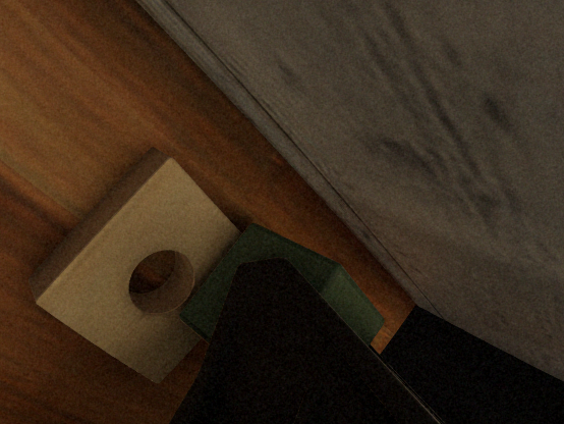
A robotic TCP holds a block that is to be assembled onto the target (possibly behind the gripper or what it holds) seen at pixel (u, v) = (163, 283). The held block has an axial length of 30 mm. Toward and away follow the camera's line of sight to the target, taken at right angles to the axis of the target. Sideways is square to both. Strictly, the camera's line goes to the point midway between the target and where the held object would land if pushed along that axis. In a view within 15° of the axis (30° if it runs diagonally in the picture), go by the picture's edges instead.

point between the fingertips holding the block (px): (295, 291)
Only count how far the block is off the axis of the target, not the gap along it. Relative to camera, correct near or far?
Near
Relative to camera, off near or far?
Far
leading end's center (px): (245, 295)
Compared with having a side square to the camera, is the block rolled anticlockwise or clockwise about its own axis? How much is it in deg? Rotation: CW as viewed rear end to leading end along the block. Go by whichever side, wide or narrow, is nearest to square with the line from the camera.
5° clockwise
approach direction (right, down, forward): [-0.54, -0.21, 0.82]
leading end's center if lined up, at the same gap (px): (167, 288)
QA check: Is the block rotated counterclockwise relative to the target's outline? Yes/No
Yes
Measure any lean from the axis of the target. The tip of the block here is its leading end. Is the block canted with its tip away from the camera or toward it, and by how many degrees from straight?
Tip toward the camera, 3°
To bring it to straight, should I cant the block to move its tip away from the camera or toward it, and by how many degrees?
Tip away from the camera, 3°
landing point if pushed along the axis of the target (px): (241, 291)
